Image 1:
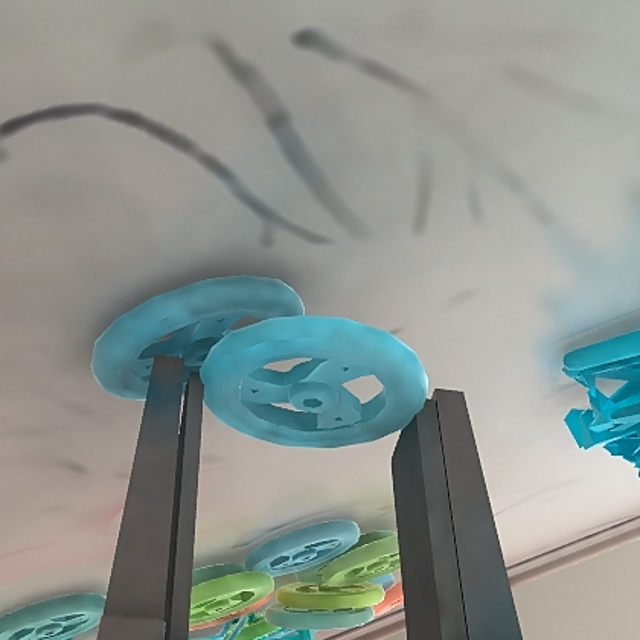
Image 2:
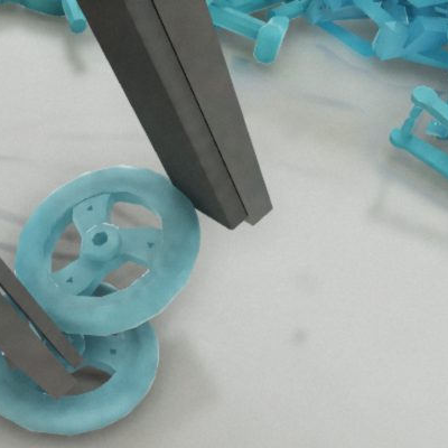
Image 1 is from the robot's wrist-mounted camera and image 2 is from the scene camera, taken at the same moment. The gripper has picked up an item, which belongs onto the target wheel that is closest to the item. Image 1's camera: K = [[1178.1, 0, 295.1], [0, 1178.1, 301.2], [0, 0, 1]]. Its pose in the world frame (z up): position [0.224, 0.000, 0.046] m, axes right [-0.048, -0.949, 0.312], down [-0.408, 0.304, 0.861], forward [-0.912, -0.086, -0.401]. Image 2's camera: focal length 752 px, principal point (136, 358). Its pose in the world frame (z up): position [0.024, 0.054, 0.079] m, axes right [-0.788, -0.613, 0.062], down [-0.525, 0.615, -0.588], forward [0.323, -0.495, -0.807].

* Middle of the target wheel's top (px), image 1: (204, 357)
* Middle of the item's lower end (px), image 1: (313, 370)
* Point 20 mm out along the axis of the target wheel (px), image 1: (247, 491)
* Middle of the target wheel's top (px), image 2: (63, 341)
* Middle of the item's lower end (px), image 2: (110, 256)
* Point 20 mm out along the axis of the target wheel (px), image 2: (61, 252)
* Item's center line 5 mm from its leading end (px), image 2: (100, 238)
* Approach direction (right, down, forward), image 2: [-0.06, 0.59, 0.81]
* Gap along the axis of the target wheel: 7.5 mm
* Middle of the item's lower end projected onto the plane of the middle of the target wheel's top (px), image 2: (108, 287)
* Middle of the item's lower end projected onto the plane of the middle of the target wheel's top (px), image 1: (296, 322)
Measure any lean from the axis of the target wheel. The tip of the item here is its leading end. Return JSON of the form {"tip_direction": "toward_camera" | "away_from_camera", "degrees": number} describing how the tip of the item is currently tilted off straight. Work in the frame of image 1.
{"tip_direction": "away_from_camera", "degrees": 12}
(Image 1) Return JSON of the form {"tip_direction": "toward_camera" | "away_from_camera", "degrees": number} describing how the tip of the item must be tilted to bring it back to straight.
{"tip_direction": "toward_camera", "degrees": 12}
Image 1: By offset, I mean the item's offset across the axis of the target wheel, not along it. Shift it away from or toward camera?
Away
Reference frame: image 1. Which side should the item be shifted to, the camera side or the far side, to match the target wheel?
The far side, 1.2 mm.
